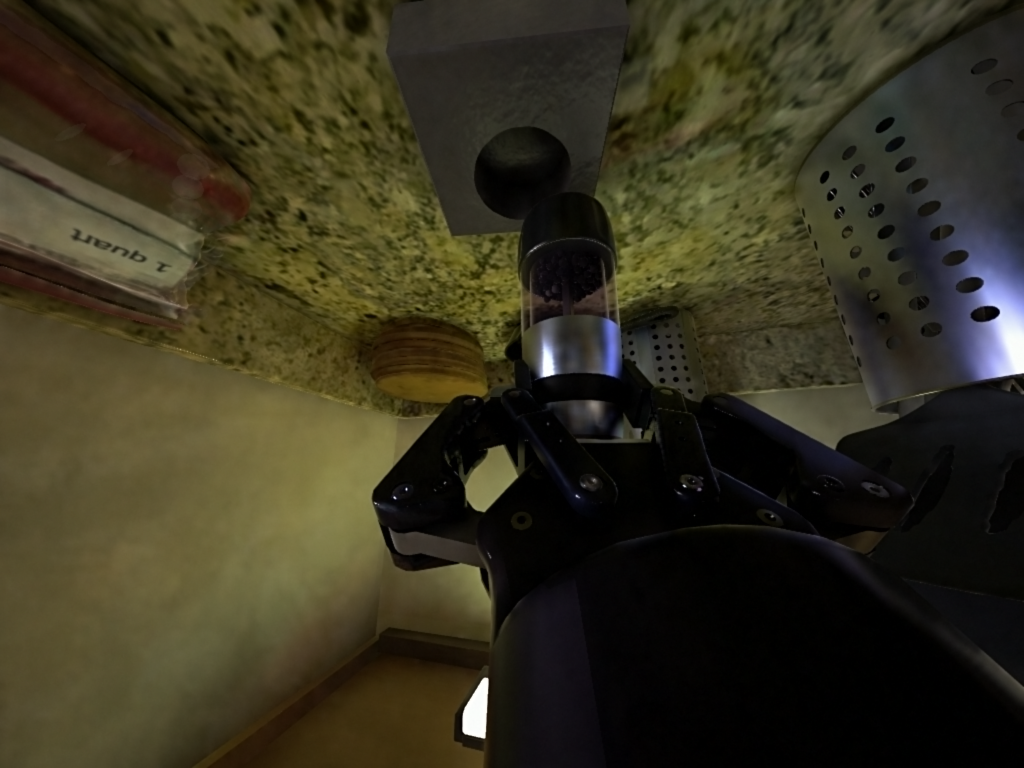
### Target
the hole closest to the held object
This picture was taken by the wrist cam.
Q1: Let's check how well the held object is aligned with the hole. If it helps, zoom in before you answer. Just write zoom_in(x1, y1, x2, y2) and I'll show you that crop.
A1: zoom_in(330, 0, 810, 480)
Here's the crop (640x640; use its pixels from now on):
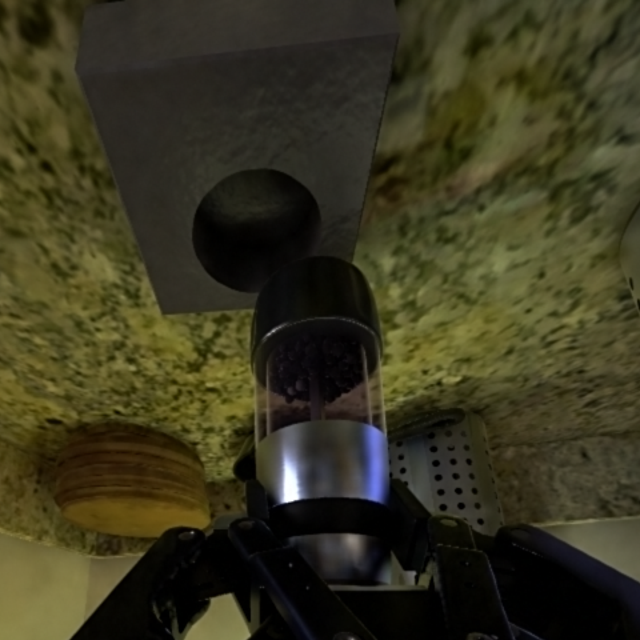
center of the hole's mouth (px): (256, 240)
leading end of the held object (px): (311, 303)
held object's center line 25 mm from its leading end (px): (314, 345)
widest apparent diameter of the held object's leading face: 115 px
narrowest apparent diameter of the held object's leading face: 86 px
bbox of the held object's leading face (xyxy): [257, 253, 369, 341]
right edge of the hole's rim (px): (322, 230)
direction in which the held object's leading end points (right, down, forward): [0.01, -0.96, 0.29]
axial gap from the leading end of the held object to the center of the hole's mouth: 24.7 mm
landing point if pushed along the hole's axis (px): (308, 264)
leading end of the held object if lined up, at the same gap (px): (257, 281)
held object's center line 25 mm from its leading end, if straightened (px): (314, 345)
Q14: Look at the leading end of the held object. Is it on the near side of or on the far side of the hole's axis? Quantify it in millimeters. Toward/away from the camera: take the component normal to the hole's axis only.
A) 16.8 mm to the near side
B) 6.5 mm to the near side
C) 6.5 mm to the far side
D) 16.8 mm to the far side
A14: D
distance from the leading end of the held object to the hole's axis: 30.0 mm
